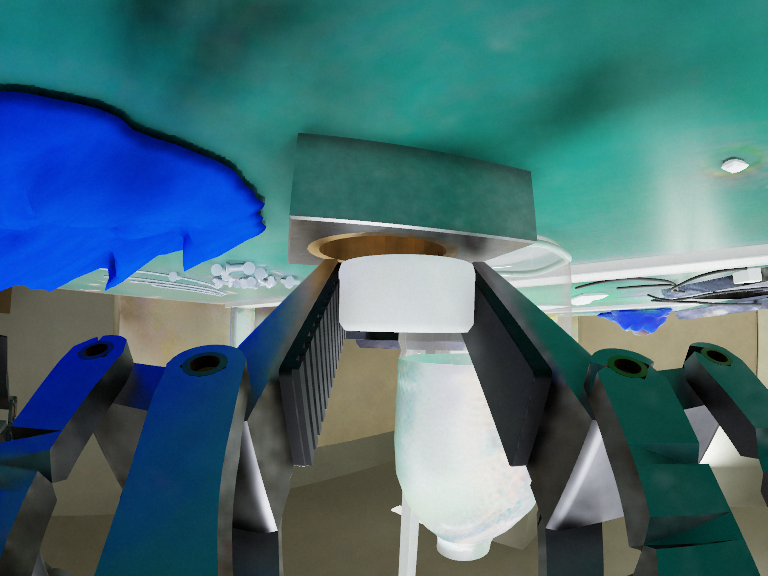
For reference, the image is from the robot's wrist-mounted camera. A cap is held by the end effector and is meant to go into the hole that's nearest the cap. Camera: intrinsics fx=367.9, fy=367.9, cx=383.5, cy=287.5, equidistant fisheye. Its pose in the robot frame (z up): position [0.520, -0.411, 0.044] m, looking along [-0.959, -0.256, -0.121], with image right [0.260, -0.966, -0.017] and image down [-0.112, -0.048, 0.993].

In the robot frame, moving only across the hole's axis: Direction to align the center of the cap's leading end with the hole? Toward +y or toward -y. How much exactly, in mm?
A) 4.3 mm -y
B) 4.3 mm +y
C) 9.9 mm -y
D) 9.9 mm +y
B
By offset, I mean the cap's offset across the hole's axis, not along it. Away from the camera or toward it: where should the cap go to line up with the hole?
Away from it
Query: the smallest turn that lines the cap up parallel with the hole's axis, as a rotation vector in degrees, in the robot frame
[0, 1, 0]
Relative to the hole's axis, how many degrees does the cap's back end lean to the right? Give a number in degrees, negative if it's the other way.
-0.2
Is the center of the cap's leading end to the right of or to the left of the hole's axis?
right
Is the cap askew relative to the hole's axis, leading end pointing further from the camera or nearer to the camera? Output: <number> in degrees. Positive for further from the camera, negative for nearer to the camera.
-0.9
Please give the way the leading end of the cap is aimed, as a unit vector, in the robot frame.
[0.02, 0.00, -1.00]
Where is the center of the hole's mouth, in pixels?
(382, 252)
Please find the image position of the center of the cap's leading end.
(407, 267)
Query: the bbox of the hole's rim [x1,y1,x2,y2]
[318, 235, 446, 264]
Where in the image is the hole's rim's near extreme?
(380, 235)
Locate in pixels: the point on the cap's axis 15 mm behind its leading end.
(406, 323)
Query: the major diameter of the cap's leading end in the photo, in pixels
134 px
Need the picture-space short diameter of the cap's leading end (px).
22 px
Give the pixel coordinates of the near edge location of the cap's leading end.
(410, 253)
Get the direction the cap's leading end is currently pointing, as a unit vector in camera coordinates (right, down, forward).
[0.02, -0.99, 0.11]
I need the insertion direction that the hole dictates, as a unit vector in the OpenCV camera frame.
[0.02, -0.99, 0.12]
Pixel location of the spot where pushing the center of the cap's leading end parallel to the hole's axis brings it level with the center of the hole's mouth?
(407, 246)
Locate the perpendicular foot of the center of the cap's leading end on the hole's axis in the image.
(382, 271)
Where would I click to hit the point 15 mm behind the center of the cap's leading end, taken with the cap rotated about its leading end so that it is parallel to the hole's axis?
(406, 323)
